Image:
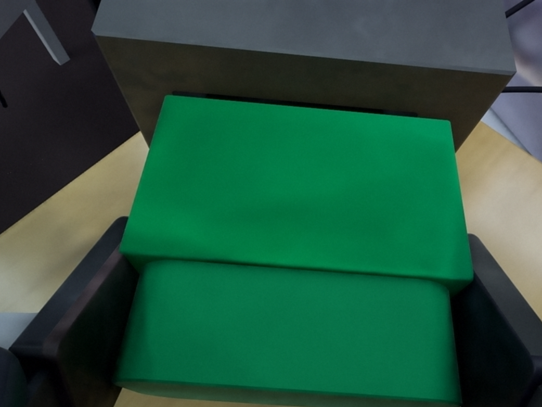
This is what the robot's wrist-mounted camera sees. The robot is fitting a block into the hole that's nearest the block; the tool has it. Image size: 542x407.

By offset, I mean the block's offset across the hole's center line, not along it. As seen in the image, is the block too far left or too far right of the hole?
Too far right

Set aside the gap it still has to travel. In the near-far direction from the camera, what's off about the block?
It's too near the camera.

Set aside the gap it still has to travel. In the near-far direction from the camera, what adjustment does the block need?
Move it farther from the camera.

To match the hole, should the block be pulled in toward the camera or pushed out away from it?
Pushed out

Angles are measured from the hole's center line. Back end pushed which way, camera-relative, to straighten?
Away from the camera.

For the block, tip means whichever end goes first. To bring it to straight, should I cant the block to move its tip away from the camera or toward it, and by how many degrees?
Tip toward the camera, 5°
